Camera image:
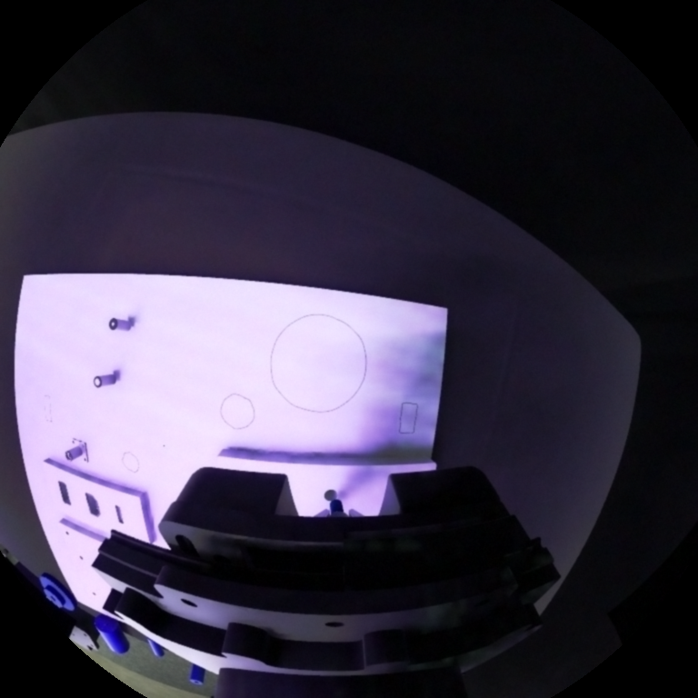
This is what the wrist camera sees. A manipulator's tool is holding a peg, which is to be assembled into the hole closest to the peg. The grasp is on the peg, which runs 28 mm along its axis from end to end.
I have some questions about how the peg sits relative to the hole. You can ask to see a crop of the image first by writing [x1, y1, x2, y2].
[290, 460, 390, 560]
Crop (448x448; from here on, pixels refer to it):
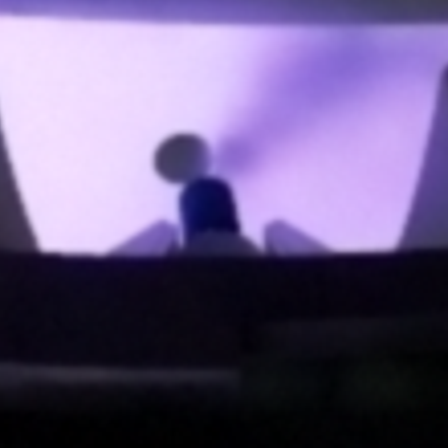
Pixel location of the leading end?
(205, 197)
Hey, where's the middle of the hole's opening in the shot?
(184, 159)
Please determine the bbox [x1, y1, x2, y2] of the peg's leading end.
[177, 174, 233, 220]
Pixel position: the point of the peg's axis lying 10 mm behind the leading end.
(211, 231)
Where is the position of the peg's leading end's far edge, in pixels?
(212, 220)
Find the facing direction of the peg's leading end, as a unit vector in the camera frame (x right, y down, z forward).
[-0.12, 0.05, 0.99]
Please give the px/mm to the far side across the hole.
5.6
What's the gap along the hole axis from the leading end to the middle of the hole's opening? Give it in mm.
7.0 mm
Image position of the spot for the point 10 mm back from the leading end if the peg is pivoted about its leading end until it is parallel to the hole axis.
(217, 234)
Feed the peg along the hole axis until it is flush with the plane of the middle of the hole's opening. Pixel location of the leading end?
(198, 174)
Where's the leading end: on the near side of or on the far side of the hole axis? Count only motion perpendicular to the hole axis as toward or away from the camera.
Far side
